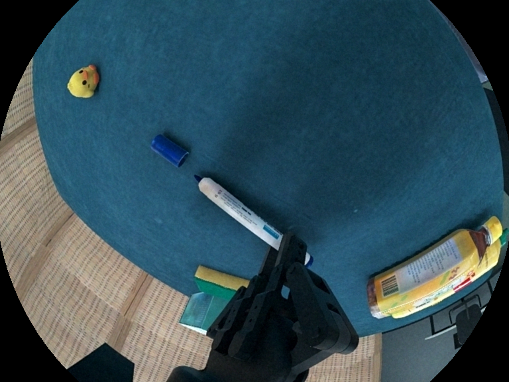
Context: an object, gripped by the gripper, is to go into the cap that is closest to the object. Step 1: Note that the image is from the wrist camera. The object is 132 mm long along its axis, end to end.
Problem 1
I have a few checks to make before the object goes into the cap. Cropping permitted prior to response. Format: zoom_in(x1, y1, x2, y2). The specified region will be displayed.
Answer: zoom_in(140, 120, 240, 220)
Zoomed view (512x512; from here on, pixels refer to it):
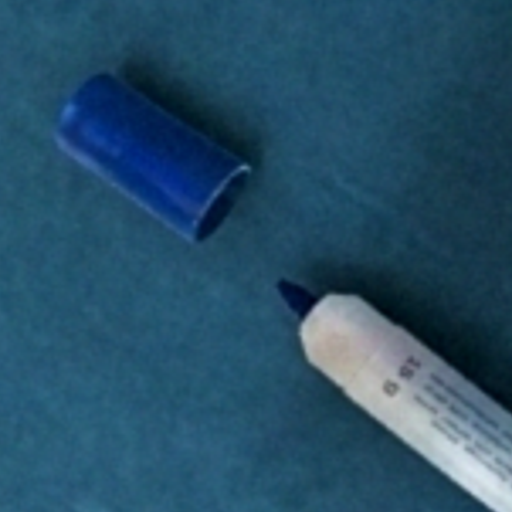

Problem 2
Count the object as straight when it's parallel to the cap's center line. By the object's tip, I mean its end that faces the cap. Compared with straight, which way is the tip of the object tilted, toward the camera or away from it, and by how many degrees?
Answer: Away from the camera, 5.1°

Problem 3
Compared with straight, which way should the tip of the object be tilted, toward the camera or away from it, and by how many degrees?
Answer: Toward the camera, 5.1°

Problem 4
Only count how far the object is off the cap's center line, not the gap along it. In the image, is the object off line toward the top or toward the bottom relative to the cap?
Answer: Toward the bottom

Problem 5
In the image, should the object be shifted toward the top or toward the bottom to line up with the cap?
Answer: Toward the top

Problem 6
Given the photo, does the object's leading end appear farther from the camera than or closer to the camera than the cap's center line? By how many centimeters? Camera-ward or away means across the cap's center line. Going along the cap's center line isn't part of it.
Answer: Hard to tell from this view: probably between 0.0 cm and 1.0 cm farther. I'd look again from closer, or from another side.

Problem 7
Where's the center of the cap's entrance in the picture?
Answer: (222, 205)

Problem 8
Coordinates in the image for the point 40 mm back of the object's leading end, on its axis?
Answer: (466, 434)

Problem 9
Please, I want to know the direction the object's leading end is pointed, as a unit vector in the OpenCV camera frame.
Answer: [-0.78, -0.62, -0.08]

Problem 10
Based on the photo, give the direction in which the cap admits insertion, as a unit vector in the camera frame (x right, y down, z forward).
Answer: [-0.82, -0.55, -0.18]

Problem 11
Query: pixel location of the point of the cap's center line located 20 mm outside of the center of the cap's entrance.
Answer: (323, 273)

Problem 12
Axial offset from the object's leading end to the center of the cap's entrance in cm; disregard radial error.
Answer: 1.4 cm

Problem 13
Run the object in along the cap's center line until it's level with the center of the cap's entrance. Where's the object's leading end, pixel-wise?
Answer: (212, 238)
